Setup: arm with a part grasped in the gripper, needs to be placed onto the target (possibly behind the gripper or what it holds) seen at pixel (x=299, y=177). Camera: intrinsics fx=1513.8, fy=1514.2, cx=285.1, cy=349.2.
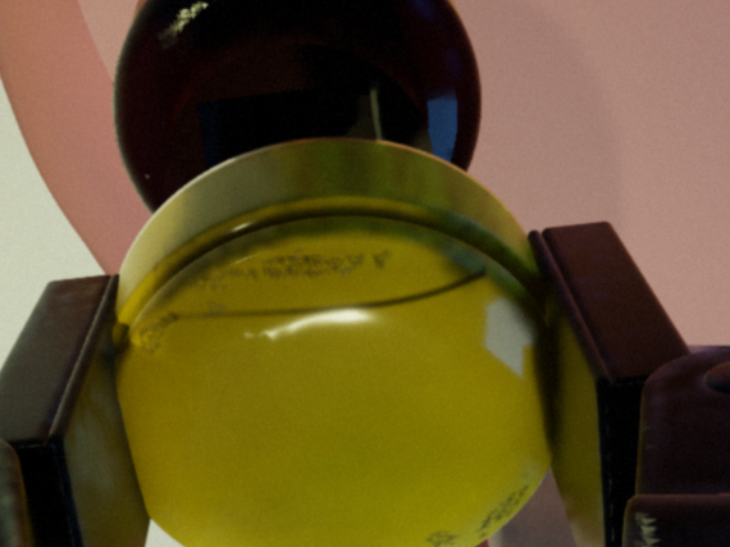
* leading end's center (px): (328, 329)
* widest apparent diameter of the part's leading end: 436 px
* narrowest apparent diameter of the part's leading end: 353 px
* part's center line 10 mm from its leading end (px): (335, 396)
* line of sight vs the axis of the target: 19°
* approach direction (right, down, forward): [0.00, -0.43, 0.90]
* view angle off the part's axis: 36°
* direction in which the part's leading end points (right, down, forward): [-0.04, -0.59, 0.80]
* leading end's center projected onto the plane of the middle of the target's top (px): (318, 180)
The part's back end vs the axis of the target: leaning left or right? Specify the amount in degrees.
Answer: 1° right
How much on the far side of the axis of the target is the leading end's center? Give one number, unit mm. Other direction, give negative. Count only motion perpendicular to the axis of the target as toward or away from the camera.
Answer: 0
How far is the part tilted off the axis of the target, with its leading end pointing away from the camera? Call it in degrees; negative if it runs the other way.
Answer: -11
